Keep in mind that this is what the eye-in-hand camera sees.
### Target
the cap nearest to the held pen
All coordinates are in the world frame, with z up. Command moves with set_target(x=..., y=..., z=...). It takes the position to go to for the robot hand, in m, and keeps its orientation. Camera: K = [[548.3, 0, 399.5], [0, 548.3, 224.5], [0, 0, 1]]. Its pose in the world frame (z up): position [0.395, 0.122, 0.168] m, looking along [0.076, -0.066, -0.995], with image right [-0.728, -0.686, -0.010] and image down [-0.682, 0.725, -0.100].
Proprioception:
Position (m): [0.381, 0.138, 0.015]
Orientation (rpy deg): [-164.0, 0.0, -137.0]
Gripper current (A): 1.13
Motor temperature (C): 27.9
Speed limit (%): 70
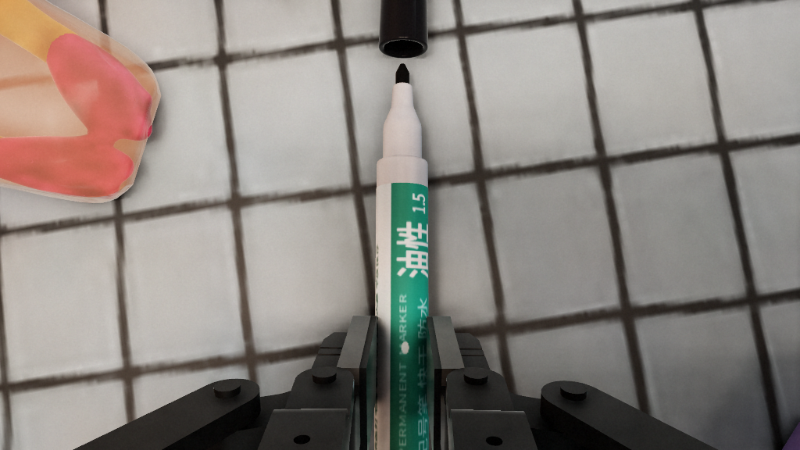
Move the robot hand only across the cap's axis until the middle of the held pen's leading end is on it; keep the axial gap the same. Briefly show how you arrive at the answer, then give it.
Now at [0.381, 0.138, 0.015]
Move by [0.000, 0.000, 0.003]
x: 0.381 + 0.000 = 0.381
y: 0.138 + 0.000 = 0.138
z: 0.015 + 0.003 = 0.018
So: set_target(x=0.381, y=0.138, z=0.018)
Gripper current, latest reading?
1.13 A
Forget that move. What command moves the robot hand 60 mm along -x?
set_target(x=0.321, y=0.138, z=0.015)
